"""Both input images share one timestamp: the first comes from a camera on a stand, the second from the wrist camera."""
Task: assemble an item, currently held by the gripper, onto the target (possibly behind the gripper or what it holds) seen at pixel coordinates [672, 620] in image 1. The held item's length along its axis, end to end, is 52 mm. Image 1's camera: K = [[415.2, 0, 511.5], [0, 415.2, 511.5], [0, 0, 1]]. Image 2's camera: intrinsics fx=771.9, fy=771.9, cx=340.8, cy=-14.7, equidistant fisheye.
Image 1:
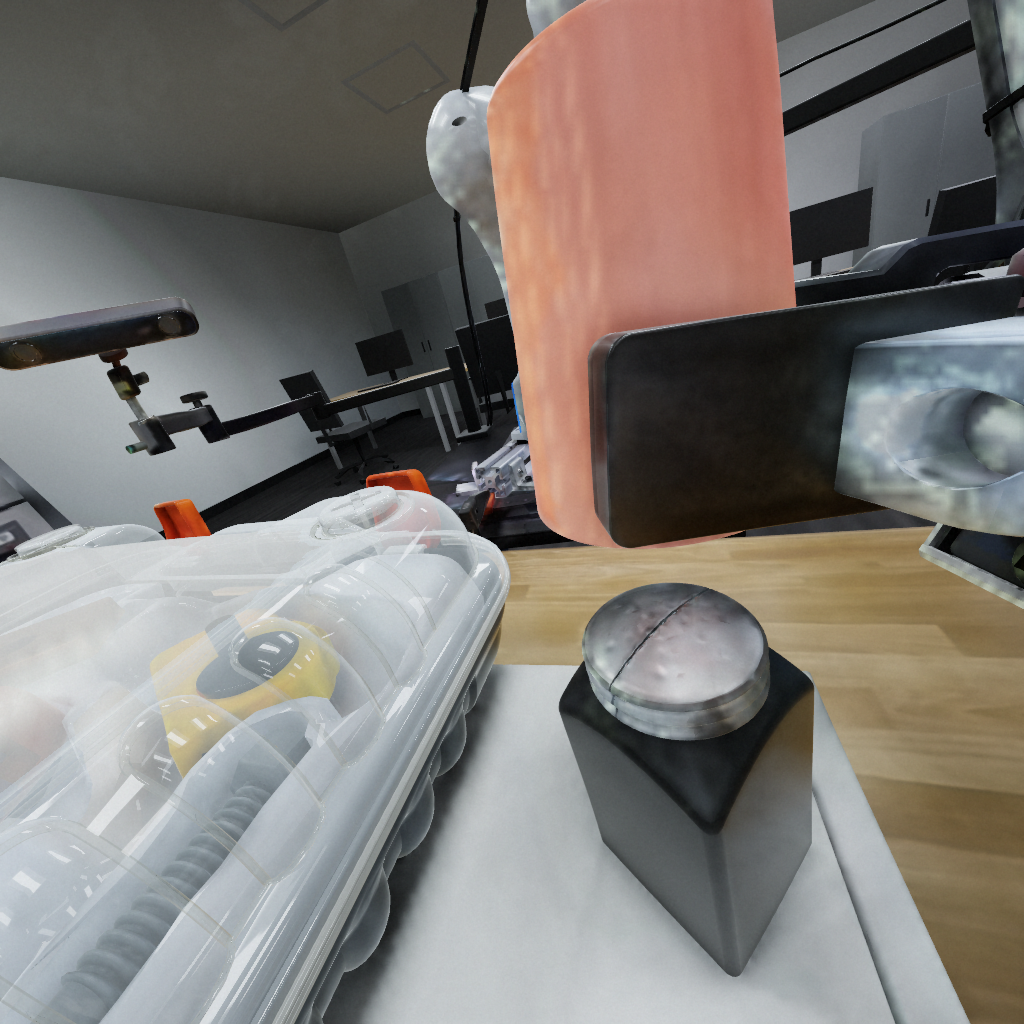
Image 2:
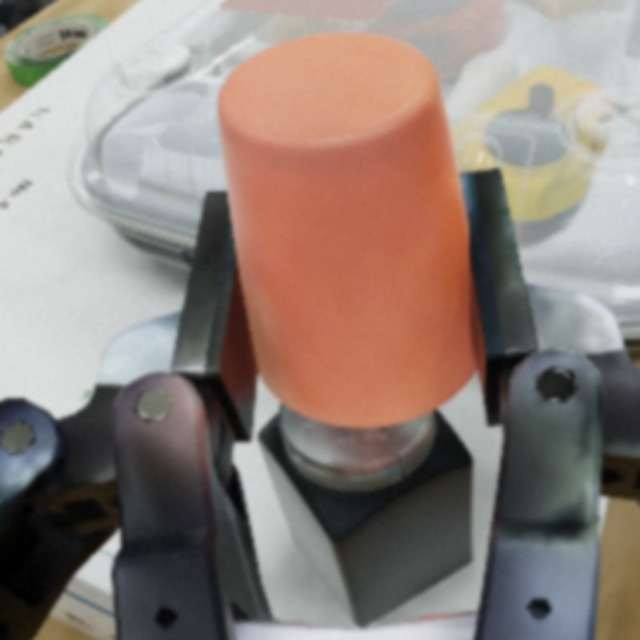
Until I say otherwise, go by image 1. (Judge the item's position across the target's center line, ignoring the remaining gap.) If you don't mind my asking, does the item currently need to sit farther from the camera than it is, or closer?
closer
